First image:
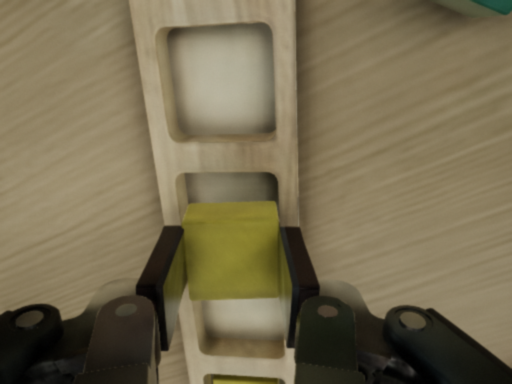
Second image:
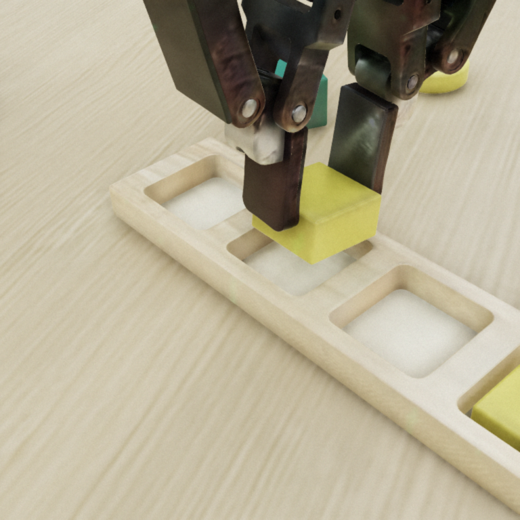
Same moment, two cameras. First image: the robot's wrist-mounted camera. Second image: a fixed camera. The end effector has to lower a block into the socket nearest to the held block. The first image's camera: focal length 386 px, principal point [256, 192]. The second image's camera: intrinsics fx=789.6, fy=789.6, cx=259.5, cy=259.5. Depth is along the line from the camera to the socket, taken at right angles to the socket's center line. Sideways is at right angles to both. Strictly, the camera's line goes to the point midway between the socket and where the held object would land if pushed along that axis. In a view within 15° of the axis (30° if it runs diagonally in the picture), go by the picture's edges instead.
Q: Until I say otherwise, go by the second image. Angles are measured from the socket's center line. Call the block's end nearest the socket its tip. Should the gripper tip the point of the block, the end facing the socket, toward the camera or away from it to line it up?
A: Away from it
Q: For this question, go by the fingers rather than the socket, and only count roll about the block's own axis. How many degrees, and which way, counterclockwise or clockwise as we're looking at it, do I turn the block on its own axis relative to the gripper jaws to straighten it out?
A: 3.1 degrees clockwise
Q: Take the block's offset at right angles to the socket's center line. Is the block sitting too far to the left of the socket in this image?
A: No
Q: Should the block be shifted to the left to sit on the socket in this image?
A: Yes
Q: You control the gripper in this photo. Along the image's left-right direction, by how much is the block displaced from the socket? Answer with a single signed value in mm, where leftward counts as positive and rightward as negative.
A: -5.1 mm
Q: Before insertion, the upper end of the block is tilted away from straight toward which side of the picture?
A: Right
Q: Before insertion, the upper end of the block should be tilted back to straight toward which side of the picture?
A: Left
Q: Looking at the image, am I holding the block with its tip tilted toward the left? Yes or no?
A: Yes
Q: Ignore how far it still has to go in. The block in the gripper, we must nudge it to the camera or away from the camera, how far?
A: Away from the camera, 1.0 mm.
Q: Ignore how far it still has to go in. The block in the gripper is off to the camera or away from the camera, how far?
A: To the camera, 1.0 mm.
